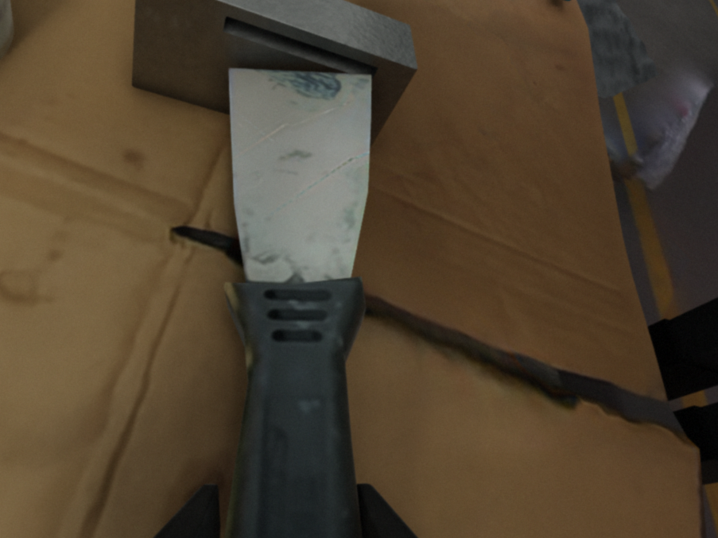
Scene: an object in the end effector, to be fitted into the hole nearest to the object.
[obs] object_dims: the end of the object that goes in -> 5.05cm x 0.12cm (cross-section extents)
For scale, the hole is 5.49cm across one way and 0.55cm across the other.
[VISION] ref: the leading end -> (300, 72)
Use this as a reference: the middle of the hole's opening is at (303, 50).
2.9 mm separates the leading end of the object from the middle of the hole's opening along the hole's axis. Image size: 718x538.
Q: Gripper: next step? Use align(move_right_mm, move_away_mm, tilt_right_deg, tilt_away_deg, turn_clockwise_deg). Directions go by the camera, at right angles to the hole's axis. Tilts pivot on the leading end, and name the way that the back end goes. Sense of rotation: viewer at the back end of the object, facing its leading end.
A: align(1.0, -6.4, 0, 4, 17)
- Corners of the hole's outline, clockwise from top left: (225, 16), (378, 67), (371, 80), (222, 31)
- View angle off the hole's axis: 33 deg
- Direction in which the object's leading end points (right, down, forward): [-0.01, -0.84, 0.55]
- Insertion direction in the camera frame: [-0.01, -0.87, 0.49]
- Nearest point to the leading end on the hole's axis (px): (303, 55)
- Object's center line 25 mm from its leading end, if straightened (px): (300, 120)
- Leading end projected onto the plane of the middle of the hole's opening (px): (300, 67)
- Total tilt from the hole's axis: 4 deg
